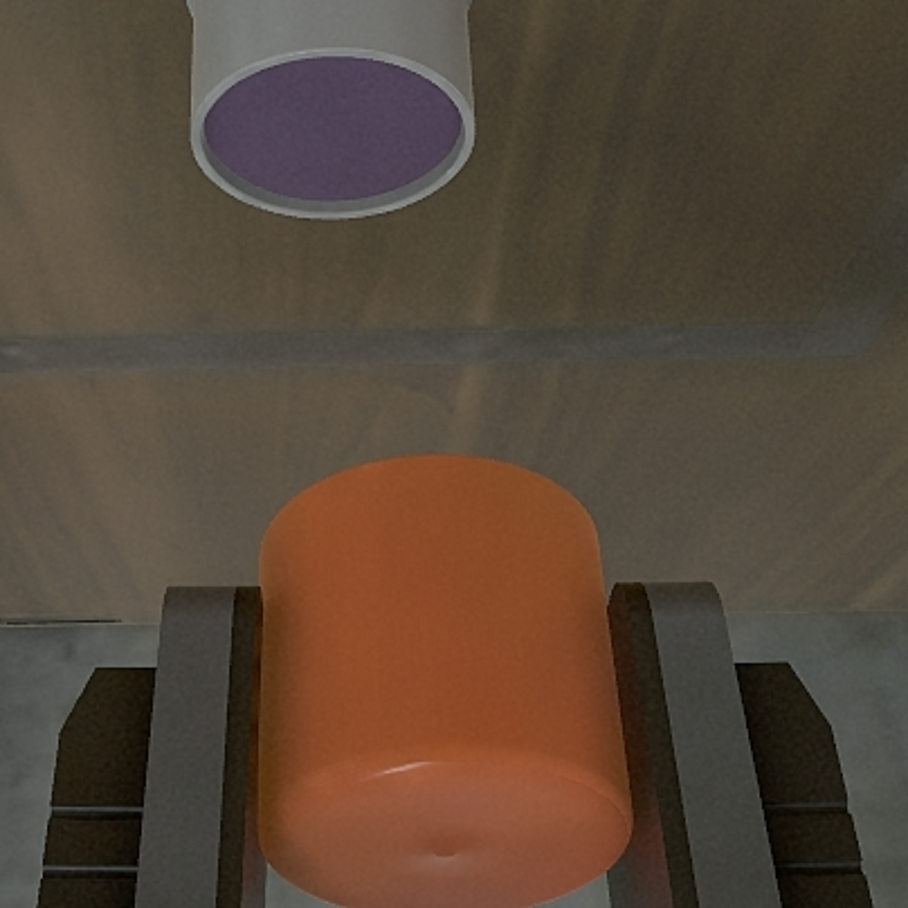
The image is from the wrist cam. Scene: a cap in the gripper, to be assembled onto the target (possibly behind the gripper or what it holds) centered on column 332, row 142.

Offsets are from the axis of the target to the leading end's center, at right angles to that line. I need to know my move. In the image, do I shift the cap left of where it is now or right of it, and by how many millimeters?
Left of it, 6.7 mm

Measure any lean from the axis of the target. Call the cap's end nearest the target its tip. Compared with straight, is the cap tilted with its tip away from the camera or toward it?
It's tilted with its tip away from the camera.

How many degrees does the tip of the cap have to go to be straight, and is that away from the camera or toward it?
15°, toward the camera

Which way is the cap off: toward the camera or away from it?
Away from the camera, 6.5 mm.

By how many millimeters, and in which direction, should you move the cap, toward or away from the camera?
6.5 mm toward the camera

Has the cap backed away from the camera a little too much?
Yes
